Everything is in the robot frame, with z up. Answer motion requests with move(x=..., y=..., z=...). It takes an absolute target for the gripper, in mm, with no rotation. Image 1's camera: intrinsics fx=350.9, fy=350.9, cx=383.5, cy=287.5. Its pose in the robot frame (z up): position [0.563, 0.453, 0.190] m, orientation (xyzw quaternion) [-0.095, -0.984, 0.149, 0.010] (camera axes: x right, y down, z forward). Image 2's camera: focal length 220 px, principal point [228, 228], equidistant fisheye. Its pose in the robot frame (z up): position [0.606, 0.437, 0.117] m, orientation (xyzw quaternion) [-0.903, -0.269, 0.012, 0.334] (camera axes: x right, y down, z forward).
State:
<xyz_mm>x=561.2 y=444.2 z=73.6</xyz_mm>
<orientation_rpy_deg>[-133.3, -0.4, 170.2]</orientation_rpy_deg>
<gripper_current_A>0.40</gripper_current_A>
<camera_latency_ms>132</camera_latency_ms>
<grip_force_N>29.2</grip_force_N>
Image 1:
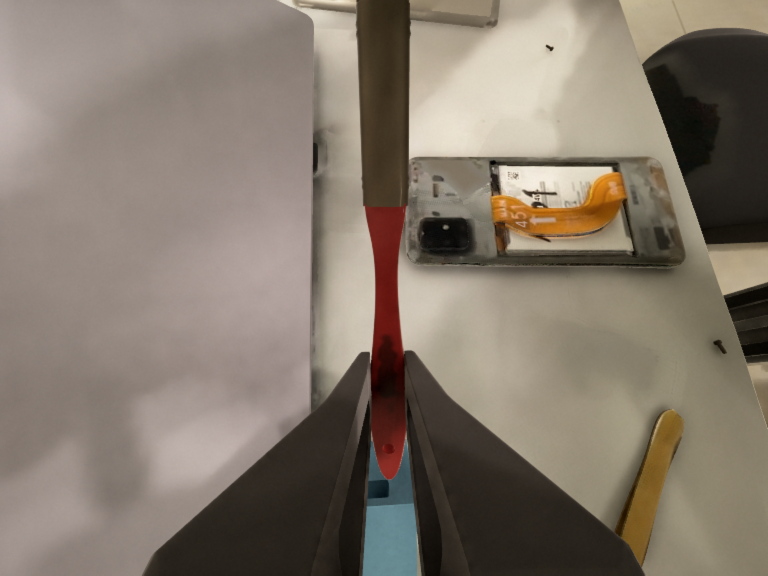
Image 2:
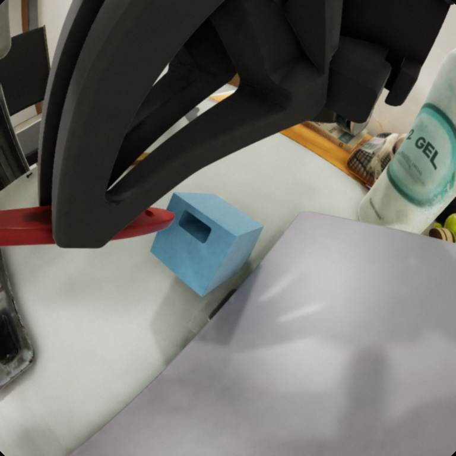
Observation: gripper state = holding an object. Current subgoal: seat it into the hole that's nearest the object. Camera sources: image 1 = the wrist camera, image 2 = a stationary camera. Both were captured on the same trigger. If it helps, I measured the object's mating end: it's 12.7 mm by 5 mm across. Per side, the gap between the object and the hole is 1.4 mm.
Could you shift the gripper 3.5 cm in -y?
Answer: move(x=561.2, y=409.2, z=73.6)
